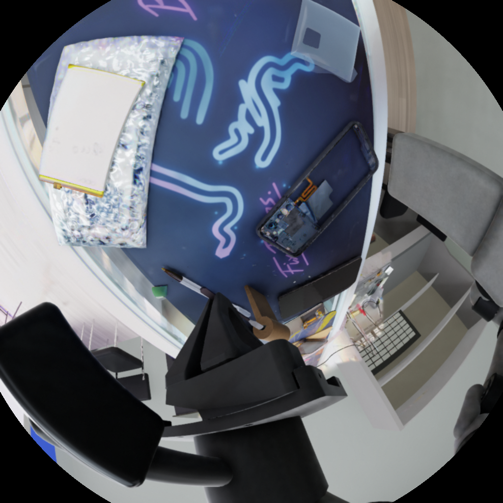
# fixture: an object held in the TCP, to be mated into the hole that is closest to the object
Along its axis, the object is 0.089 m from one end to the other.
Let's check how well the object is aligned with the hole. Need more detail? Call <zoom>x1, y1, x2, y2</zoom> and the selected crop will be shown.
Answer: <zoom>200, 260, 300, 360</zoom>
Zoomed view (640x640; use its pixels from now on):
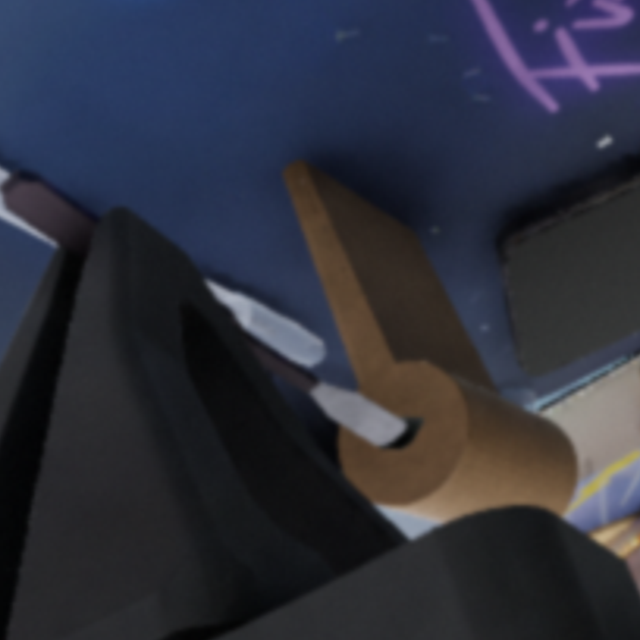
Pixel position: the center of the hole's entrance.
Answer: [401, 433]
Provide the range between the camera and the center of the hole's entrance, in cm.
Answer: 22.2 cm
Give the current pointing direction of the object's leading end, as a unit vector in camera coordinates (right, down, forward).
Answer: [0.53, 0.59, 0.61]
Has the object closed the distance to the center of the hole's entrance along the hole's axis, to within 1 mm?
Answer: No
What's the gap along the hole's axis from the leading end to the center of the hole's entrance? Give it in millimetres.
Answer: 9.5 mm
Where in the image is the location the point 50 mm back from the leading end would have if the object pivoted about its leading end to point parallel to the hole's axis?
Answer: [201, 358]
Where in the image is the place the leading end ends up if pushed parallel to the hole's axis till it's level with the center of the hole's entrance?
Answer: [425, 448]
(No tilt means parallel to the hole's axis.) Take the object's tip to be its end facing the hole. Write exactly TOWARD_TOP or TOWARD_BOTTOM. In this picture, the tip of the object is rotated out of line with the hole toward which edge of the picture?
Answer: TOWARD_BOTTOM
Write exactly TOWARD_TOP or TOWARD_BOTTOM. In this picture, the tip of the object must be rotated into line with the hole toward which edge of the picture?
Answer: TOWARD_TOP
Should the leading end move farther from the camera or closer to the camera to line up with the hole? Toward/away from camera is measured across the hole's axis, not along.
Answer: Farther
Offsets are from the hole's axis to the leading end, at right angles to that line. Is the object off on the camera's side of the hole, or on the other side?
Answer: the camera's side
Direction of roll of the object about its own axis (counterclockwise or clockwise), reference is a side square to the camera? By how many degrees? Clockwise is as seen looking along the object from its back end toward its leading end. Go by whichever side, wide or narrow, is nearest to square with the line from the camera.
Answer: Clockwise, 25°
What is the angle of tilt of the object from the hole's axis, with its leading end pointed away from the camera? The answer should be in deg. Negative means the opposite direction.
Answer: -1
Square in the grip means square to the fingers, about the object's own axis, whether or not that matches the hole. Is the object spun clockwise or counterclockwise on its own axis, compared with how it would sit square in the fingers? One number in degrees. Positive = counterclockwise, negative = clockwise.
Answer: 8
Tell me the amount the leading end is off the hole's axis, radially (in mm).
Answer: 5.7 mm
